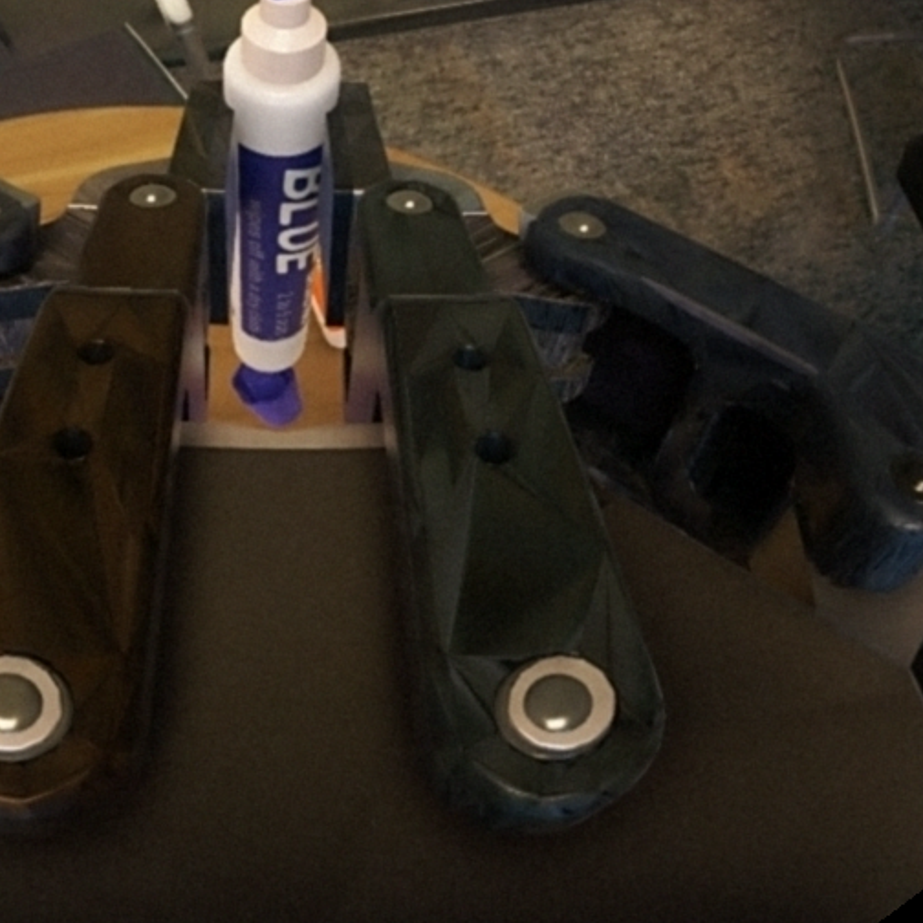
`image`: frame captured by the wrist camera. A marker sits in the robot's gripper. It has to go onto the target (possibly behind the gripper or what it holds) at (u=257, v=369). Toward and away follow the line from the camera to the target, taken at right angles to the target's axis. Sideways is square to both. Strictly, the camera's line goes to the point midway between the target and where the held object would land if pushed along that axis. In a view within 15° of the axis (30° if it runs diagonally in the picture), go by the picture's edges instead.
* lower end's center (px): (269, 341)
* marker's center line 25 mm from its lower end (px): (271, 290)
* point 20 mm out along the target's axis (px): (238, 339)
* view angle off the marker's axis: 26 deg
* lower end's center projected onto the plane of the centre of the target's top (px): (305, 405)
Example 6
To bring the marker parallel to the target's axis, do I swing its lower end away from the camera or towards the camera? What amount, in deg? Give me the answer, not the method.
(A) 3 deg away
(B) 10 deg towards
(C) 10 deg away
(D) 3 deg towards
B
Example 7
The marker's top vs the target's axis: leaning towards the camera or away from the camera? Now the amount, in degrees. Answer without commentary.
10 deg towards
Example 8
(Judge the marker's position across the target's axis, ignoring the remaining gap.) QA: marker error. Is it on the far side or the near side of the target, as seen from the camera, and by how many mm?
Near side, 18.6 mm
